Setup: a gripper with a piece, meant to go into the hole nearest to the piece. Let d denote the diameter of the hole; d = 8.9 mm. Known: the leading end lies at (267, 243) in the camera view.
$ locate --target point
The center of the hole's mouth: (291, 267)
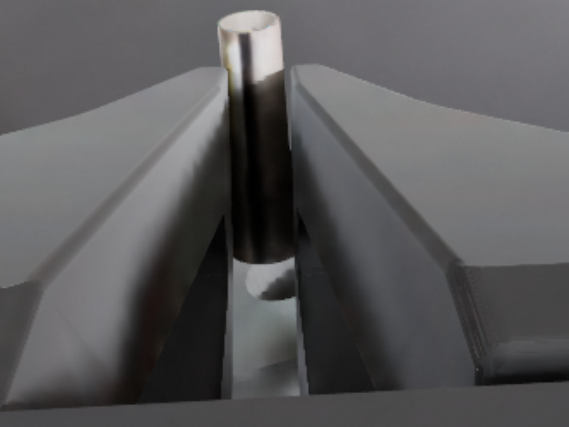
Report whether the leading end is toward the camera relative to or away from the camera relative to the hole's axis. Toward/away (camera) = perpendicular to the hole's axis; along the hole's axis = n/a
Toward
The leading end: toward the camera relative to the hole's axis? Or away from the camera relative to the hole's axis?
Toward
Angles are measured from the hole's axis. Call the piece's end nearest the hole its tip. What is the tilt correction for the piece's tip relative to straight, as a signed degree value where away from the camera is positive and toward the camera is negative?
+1.8°
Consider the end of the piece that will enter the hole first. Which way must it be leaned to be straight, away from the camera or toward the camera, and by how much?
Away from the camera, 1.8°
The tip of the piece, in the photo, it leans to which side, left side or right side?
left
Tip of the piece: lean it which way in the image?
Right
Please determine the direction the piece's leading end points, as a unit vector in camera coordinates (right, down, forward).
[0.04, 0.95, 0.32]
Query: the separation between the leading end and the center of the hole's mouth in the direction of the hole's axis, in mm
7.7 mm
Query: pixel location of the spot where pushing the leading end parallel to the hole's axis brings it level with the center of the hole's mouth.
(295, 310)
